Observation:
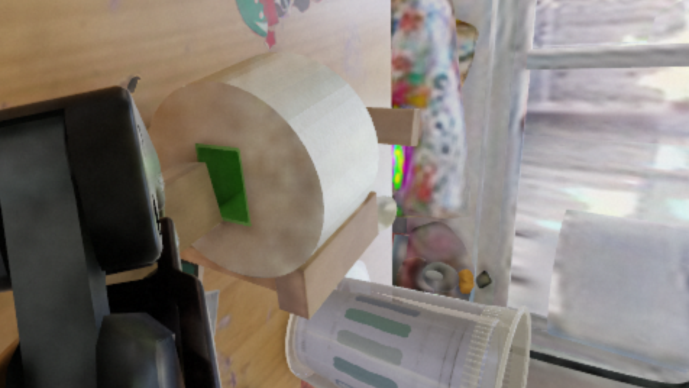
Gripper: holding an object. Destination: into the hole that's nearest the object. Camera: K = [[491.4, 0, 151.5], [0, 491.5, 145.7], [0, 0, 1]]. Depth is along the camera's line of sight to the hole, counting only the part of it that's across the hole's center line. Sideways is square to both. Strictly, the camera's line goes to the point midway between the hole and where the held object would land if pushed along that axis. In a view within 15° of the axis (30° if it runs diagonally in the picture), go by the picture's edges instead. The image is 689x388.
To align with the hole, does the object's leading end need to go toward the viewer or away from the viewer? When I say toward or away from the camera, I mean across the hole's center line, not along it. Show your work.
Leading end at x=200, y=191, hole at x=222, y=184
Gap along the axis ≈ 3.9 mm
Pushed straight in, it lands at x=206, y=187
Its miss has a component of 14.6 px away from the viewer
Scale that way ≈ 1.77 px/mm
Offset = 14.6 / 1.77 = 8.2 mm
Answer: toward
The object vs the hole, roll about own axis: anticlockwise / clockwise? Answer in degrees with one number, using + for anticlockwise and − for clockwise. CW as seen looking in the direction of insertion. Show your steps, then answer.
Across its leading end, its midline runs from x=192, y=162 to x=209, y=220
Matched to the hole, that would run from x=195, y=162 to x=205, y=219
So it's rolled about 8° anticlockwise
Answer: 8
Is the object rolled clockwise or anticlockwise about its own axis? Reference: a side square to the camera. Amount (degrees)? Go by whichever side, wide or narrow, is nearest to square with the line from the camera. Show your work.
Across its leading end, its midline runs from x=192, y=162 to x=209, y=220
Square to the camera, that would run from x=183, y=165 to x=218, y=218
So it's rolled about 25° clockwise
Answer: clockwise, 25°
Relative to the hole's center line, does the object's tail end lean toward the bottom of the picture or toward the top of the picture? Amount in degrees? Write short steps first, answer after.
Leading end at x=200, y=191
10 mm back along its center line: x=184, y=202
If it were straight, that would be at x=184, y=202
The difference has a component of 0.0 px toward the top of the picture
At about 2.66 px/mm, that's 0.0 / 2.66 = 0.0 mm
Its tail end leans asin(0.0 / 10) = 0° that way
Answer: 0°
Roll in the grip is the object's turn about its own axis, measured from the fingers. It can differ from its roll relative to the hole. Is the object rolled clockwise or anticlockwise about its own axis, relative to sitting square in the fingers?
anticlockwise
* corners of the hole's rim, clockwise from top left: x=197, y=146, x=237, y=151, x=248, y=223, x=209, y=214
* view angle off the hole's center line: 45°
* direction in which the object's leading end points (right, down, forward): [0.68, -0.35, 0.64]
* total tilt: 0°
